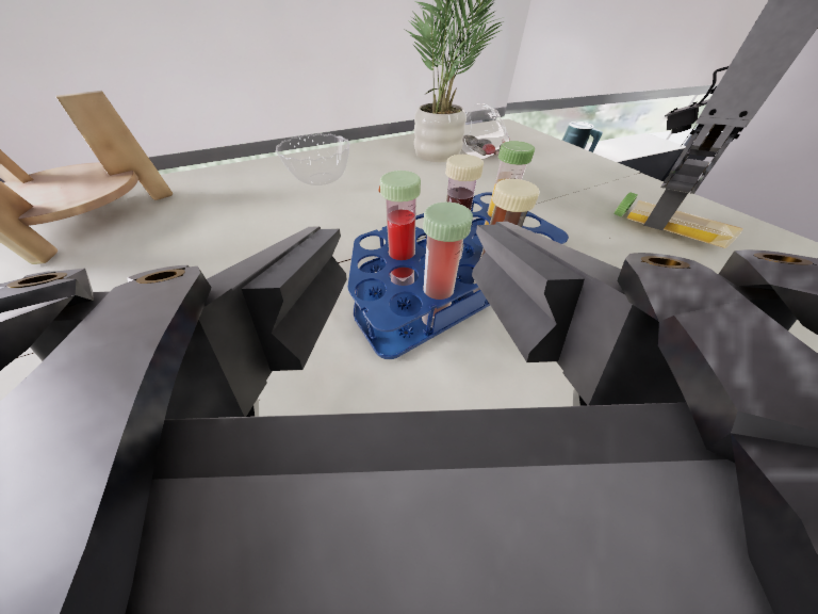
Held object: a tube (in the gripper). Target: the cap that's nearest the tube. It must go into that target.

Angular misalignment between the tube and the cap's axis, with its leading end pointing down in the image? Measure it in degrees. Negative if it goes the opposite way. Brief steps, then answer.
Leading end at [632, 209]
50 mm back along its center line: [672, 220]
If it were straight, that would be at [670, 223]
The difference has a component of 3.5 px up in the image
At about 0.9 px/mm, that's 3.5 / 0.9 = 3.9 mm
Its tail end leans asin(3.9 / 50) = 4° that way, so its leading end points down in the image
So: 4
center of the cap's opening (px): [629, 206]
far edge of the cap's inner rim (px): [630, 206]
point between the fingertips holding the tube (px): [658, 219]
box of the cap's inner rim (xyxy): [622, 196, 636, 215]
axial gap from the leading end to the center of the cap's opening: 5.9 mm
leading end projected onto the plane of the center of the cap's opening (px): [628, 207]
